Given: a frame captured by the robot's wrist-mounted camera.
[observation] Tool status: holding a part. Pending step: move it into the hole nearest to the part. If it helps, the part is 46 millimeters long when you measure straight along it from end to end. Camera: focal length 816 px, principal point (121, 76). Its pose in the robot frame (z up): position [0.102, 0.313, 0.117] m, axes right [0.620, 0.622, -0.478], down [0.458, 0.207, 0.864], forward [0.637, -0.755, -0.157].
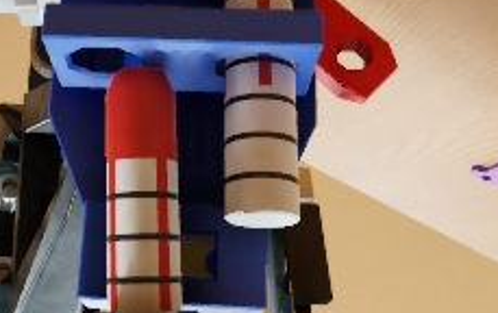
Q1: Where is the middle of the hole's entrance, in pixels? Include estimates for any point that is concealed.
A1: (105, 63)
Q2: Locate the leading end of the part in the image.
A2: (139, 72)
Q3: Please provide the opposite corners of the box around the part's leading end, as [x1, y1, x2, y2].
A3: [110, 64, 169, 80]
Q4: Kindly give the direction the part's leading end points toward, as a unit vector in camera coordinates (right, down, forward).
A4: [-0.01, -0.97, 0.26]
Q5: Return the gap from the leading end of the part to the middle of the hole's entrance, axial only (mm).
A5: 1.9
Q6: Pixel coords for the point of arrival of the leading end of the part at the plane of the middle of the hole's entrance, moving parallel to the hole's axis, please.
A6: (140, 59)
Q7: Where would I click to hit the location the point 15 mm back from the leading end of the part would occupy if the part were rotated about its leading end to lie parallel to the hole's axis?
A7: (134, 184)
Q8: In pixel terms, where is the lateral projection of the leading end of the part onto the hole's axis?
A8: (105, 76)
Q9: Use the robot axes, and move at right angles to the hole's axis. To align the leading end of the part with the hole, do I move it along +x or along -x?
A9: -x
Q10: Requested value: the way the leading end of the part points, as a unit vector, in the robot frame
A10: [-0.29, -0.40, -0.87]
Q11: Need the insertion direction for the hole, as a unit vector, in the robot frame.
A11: [-0.16, -0.43, -0.89]
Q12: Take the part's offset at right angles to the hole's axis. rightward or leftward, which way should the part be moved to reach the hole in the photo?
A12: leftward
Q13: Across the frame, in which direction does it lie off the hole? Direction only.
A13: right
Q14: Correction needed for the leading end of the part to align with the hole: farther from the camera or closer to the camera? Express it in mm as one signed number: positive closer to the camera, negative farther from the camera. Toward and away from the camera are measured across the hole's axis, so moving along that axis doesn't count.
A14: -2.0
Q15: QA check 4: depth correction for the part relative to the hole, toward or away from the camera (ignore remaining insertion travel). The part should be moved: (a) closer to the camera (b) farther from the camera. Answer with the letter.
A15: b
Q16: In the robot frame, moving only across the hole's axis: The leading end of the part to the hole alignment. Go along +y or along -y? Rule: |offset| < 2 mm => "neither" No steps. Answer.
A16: -y
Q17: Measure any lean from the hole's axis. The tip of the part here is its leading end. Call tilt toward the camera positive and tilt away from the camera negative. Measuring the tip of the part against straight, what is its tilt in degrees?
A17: +6°
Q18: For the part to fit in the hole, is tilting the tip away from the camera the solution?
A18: Yes
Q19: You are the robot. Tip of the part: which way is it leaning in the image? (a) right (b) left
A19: b
